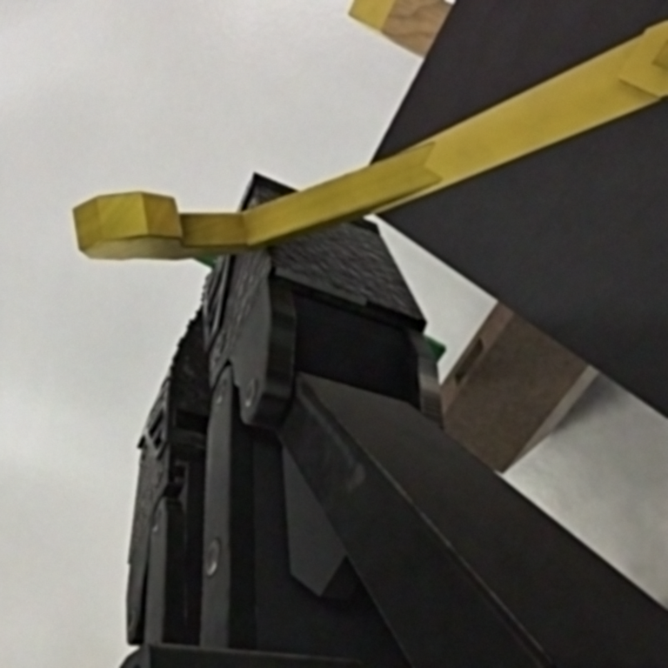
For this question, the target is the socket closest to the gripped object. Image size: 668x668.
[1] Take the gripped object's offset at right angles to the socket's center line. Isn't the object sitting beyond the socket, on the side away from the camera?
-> Yes
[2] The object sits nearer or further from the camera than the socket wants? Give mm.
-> Further, 5.1 mm.
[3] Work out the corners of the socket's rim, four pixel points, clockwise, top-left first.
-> (480, 336), (484, 347), (456, 387), (453, 375)
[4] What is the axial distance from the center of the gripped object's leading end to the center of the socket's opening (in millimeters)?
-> 6.5 mm
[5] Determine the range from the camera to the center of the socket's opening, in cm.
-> 16.9 cm
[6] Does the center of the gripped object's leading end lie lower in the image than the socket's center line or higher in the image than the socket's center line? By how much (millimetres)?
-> lower, 3.8 mm
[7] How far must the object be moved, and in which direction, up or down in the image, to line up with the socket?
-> 3.8 mm up
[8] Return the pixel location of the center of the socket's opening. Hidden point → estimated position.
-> (468, 362)
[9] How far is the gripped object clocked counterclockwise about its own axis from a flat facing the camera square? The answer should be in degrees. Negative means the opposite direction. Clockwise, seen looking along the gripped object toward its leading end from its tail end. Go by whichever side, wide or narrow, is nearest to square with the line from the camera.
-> -24
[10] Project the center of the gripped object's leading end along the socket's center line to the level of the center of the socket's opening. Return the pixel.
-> (457, 371)
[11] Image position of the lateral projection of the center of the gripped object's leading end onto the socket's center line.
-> (448, 351)
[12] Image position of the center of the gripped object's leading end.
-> (438, 360)
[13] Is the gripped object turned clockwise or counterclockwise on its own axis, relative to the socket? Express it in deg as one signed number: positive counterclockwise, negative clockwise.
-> -5
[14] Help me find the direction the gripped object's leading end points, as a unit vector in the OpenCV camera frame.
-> [0.89, 0.45, 0.09]
